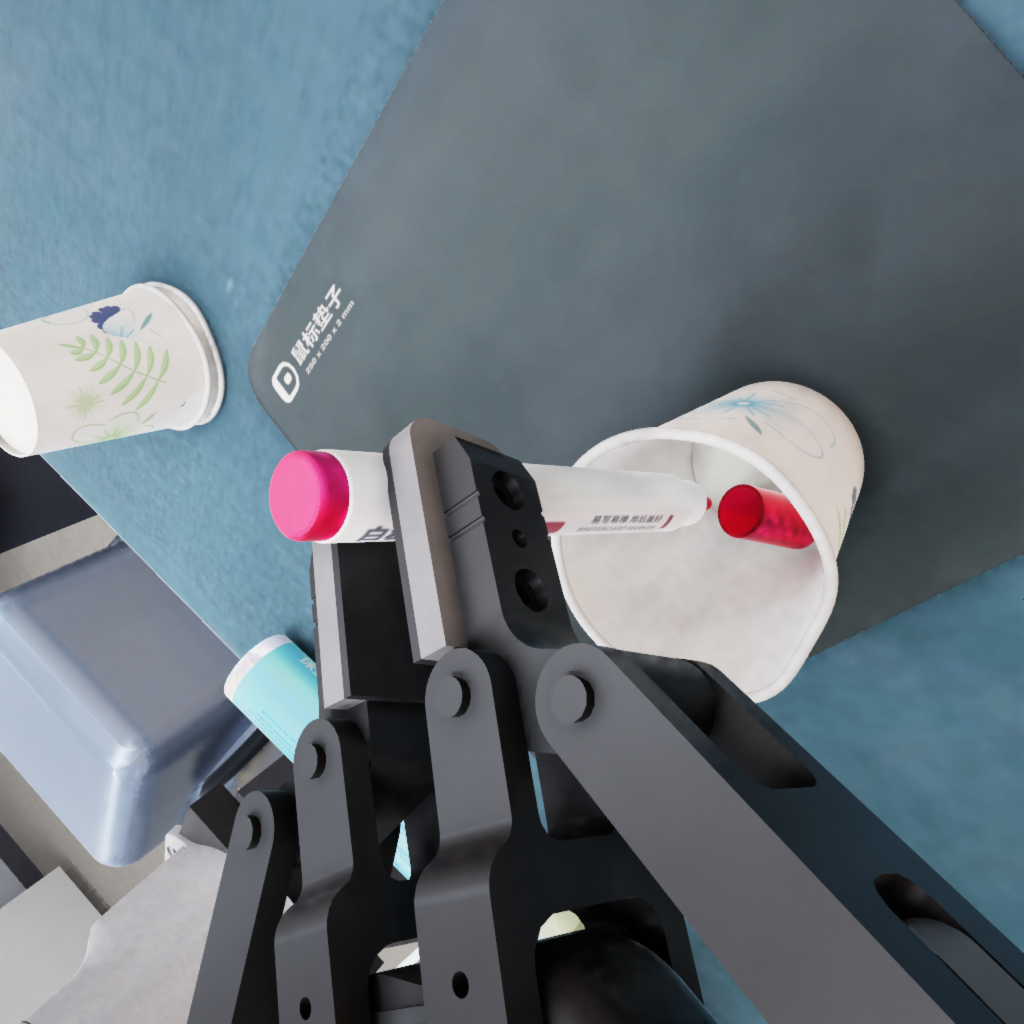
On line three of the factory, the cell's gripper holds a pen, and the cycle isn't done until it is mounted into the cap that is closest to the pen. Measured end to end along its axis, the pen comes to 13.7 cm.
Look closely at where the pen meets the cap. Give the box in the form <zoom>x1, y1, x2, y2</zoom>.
<zoom>600, 420, 800, 620</zoom>
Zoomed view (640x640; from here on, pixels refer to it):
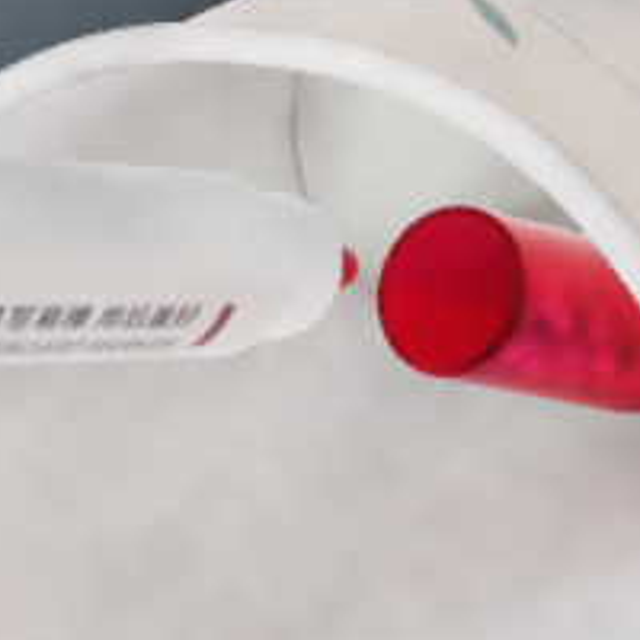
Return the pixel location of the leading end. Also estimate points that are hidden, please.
x=343, y=266
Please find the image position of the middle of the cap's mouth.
x=447, y=290
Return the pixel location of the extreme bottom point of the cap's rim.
x=429, y=364
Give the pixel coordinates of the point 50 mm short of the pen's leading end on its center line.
x=38, y=260
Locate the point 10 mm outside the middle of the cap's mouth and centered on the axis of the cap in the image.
x=380, y=275
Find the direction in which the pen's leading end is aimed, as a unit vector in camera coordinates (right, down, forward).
[0.62, 0.00, 0.78]
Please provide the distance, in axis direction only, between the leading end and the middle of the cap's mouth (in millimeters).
15.1 mm
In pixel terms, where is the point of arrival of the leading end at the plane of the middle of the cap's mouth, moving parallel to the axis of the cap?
x=446, y=290
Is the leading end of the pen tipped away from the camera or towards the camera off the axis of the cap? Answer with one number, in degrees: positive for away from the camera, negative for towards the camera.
14
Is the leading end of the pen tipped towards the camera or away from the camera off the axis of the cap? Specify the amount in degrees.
Away, 14 degrees
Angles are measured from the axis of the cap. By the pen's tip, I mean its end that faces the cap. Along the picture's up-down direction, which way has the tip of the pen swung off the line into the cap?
Upward
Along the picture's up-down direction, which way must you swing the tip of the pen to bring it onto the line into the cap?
Downward
